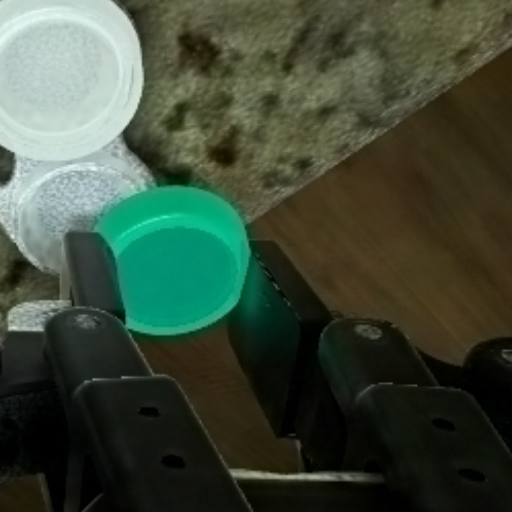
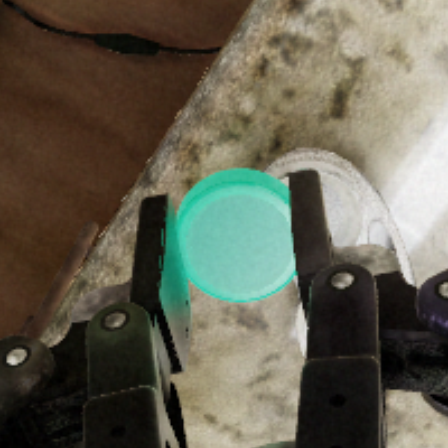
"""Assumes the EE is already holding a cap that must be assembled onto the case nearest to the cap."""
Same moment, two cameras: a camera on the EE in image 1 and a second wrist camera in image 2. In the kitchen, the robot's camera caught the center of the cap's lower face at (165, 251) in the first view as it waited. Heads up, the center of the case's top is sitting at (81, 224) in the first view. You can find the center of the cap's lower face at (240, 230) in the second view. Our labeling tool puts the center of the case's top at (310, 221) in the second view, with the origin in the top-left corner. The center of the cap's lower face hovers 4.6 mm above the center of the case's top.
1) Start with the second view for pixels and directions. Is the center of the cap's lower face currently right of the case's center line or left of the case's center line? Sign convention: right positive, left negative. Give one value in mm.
-16.7
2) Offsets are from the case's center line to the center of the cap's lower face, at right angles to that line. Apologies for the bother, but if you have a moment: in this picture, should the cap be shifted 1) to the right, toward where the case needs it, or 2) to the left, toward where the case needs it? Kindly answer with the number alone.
1
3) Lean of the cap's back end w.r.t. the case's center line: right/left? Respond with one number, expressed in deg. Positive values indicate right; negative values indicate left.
0
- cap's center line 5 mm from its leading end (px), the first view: (169, 267)
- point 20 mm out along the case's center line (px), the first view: (88, 290)
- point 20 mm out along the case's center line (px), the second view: (315, 255)
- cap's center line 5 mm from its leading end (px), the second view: (240, 239)
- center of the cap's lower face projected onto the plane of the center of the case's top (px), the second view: (241, 223)
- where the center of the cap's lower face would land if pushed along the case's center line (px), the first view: (162, 237)
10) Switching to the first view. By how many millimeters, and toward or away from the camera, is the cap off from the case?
6.5 mm away from the camera.
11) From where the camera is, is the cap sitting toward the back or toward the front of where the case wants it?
back
